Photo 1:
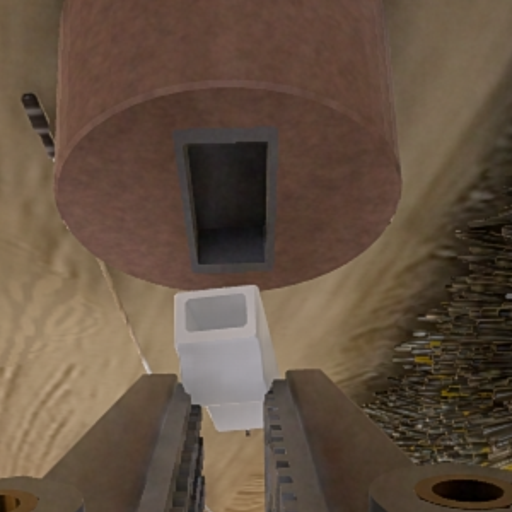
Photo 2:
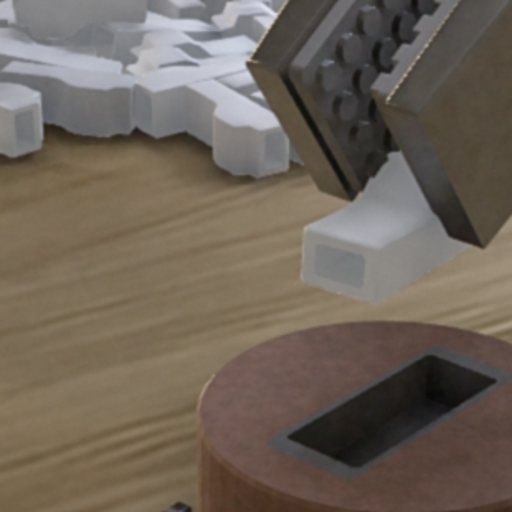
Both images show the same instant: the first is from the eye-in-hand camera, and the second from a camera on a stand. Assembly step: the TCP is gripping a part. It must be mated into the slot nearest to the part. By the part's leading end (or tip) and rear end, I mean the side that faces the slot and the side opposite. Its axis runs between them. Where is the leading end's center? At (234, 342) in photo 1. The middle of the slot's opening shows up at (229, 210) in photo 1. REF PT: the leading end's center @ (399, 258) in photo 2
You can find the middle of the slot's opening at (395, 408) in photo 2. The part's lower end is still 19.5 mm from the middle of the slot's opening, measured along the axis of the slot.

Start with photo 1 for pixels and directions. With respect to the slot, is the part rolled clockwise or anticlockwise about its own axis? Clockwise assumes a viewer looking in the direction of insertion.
anticlockwise
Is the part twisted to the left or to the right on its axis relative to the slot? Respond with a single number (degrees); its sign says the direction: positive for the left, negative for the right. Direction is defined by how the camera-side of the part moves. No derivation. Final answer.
8
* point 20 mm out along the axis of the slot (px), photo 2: (401, 253)
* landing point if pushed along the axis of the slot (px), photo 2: (393, 409)
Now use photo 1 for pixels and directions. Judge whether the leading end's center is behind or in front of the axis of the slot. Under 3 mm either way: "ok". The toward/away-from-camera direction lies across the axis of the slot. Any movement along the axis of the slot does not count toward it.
ok
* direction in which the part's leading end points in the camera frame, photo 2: [-0.07, 0.92, 0.38]
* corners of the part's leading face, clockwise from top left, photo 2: (298, 283), (419, 216), (492, 235), (377, 306)
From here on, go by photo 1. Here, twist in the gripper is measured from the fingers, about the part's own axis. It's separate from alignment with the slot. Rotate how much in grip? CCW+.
-8°
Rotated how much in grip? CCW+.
+8°
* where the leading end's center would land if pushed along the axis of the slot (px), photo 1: (230, 212)
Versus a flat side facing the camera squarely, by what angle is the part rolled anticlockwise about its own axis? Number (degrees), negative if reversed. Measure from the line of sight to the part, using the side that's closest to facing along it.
9
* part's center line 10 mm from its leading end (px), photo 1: (236, 412)
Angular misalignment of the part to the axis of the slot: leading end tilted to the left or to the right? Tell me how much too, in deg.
0°
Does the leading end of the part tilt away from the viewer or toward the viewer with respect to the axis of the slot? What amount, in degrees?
3° away
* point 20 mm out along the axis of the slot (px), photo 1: (233, 344)
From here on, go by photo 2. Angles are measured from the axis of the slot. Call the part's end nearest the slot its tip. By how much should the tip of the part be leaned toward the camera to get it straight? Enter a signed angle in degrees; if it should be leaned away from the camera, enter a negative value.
-3°
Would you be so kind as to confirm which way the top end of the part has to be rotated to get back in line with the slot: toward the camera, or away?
Toward
